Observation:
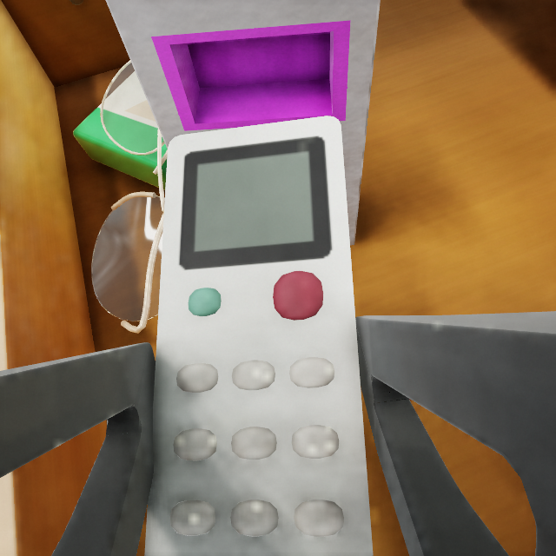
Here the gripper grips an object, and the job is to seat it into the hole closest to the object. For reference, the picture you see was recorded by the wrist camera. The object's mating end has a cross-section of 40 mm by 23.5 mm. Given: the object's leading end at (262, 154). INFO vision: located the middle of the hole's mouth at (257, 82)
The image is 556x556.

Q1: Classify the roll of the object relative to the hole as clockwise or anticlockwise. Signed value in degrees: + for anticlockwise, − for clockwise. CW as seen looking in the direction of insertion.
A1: 4.6
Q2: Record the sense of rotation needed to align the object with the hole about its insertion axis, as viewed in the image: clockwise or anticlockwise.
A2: clockwise
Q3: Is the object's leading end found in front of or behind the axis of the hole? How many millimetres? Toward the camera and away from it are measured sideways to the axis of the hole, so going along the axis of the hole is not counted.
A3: 5 mm in front
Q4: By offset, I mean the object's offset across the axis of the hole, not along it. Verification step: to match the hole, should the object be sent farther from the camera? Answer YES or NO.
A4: YES
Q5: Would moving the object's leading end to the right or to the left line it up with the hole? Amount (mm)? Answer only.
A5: 2 mm left
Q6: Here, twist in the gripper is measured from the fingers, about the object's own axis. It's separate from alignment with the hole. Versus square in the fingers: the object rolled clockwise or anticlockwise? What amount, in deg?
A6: 6.2° anticlockwise
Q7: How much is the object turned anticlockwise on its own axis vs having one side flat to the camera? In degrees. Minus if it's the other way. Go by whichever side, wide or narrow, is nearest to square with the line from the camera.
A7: 11.0
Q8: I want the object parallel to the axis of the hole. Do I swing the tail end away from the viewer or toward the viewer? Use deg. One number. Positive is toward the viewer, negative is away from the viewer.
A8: 9.5
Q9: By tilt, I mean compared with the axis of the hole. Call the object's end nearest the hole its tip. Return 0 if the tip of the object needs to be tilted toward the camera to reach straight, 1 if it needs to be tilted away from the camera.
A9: 1
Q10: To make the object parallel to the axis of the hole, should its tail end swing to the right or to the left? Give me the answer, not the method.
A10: Left
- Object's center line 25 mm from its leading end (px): (263, 246)
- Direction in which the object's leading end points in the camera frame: [-0.02, -0.95, 0.33]
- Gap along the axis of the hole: 33 mm
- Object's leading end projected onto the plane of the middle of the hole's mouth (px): (264, 69)
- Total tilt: 9.8°
